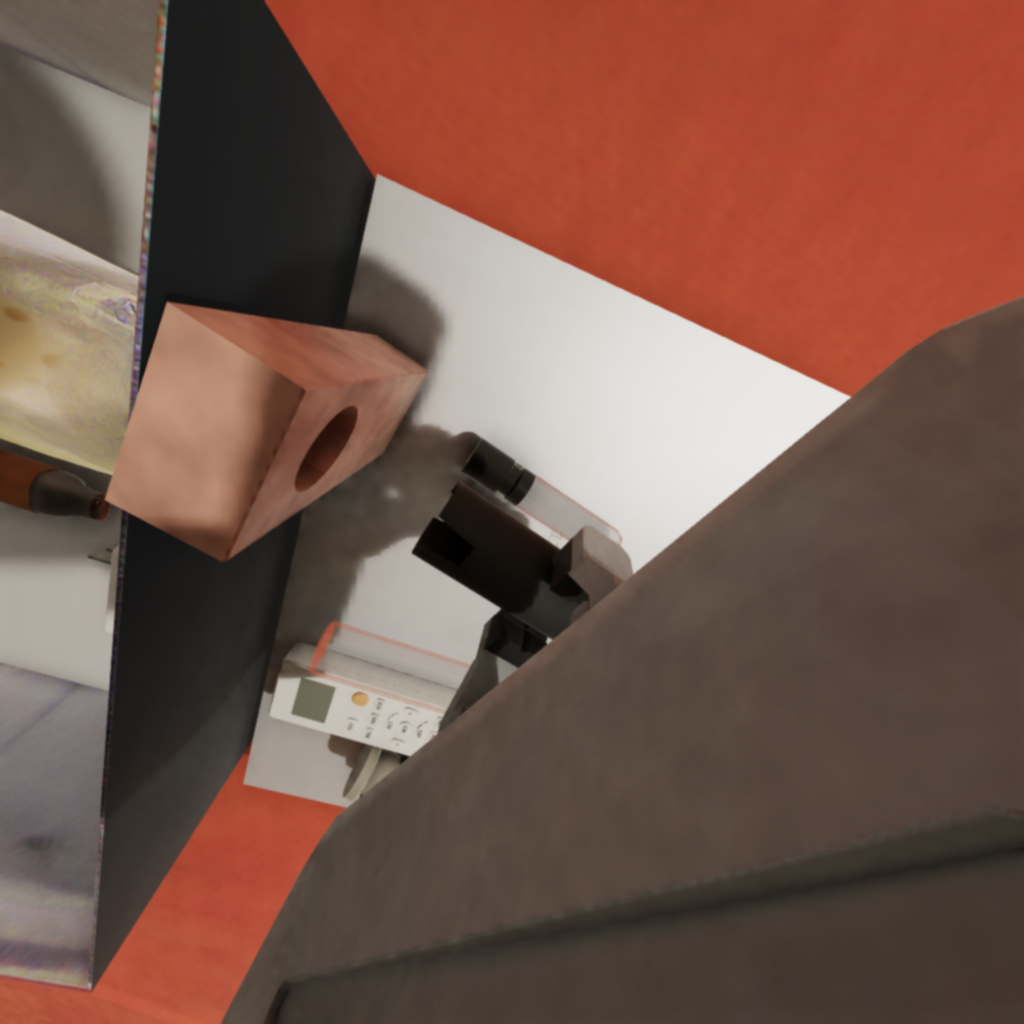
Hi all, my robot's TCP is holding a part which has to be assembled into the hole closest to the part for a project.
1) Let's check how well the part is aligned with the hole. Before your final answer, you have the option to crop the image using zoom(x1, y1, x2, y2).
zoom(280, 290, 680, 690)
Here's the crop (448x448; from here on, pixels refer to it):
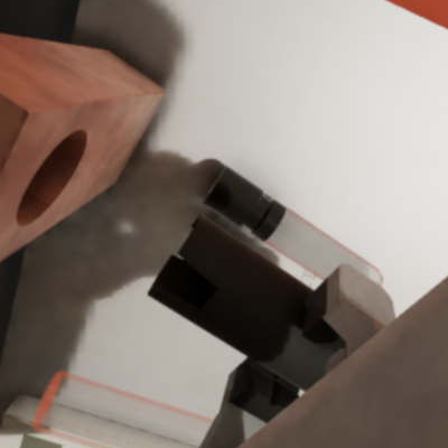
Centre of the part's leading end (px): x=174, y=254
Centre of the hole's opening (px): x=54, y=178
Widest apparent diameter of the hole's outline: 115 px
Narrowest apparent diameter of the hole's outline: 32 px
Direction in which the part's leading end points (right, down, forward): [-0.81, -0.55, -0.19]
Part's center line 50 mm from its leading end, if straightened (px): x=322, y=344
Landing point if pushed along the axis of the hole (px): x=56, y=182

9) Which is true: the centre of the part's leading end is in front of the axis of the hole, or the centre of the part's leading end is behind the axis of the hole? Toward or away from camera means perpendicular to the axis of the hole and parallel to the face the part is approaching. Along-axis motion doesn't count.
Behind

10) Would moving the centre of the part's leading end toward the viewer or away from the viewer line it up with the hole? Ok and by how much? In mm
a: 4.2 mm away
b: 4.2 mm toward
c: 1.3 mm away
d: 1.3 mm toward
b

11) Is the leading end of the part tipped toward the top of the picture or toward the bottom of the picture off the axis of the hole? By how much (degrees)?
Up, 1°

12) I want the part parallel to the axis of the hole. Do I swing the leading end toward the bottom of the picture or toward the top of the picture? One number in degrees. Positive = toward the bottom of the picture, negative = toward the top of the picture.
1

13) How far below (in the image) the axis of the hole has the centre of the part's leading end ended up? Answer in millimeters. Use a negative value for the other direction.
0.4

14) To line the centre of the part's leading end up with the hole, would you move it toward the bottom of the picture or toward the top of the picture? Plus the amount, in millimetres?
Up, 0.4 mm

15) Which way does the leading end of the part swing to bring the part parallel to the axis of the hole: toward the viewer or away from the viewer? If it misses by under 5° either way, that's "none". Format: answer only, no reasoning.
none

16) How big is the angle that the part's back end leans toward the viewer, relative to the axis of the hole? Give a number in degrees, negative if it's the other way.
-1
